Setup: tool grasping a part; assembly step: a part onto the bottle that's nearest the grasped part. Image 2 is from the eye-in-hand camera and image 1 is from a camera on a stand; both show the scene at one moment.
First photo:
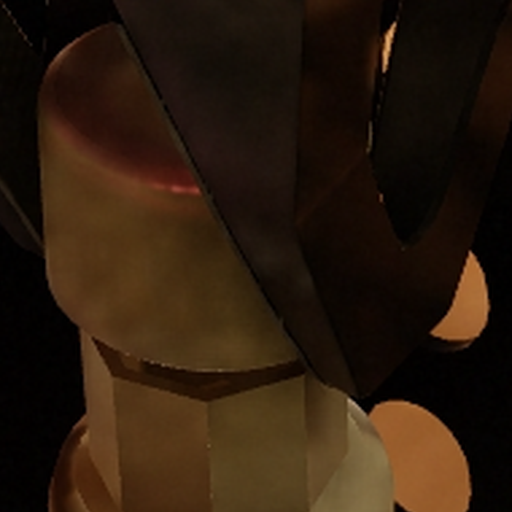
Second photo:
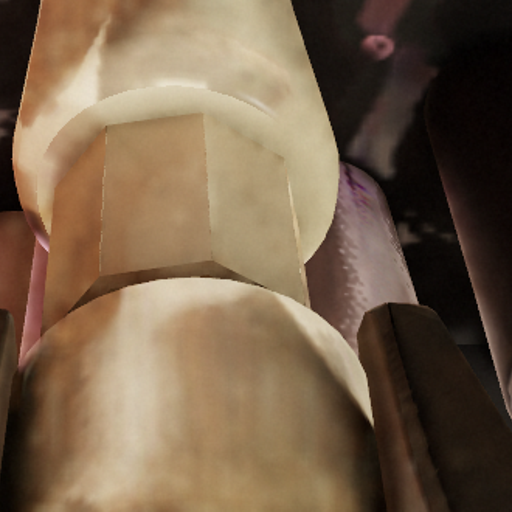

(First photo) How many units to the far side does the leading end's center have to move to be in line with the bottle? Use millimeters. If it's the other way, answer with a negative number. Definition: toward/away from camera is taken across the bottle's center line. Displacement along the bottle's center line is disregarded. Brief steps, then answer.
The first photo: leading end at [211, 281], bottle at [211, 312]
The second photo: leading end at [187, 410], bottle at [182, 366]
Let g be the gap along the axis, d the offset away from the first photo's camera, and s the offset to the right in the first photo
s ≈ 0.2 mm
In the first photo it looks 2.7 mm out along the axis: 0.76 g + 0.65 d = 2.7
In the second photo it looks 3.0 mm out along the axis: 0.77 g - 0.51 d - 0.38 s = 3.0
Solving: g = 3.8 mm, d = -0.3 mm
So: 0.3

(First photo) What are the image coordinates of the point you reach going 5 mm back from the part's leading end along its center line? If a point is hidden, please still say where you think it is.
[211, 233]

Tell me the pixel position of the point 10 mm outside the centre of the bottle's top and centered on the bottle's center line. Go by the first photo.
[206, 222]

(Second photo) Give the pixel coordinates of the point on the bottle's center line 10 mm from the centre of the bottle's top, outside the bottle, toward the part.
[185, 490]

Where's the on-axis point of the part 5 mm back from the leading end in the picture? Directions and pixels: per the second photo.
[189, 470]

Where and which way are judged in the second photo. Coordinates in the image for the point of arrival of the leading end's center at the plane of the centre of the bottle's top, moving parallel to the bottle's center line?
[185, 367]

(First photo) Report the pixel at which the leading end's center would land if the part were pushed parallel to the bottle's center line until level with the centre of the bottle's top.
[213, 314]

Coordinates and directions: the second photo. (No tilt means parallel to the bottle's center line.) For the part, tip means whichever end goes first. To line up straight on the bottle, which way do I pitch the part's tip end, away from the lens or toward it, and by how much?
Toward the lens, 4°

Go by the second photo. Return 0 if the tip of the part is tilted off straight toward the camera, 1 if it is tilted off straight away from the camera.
1
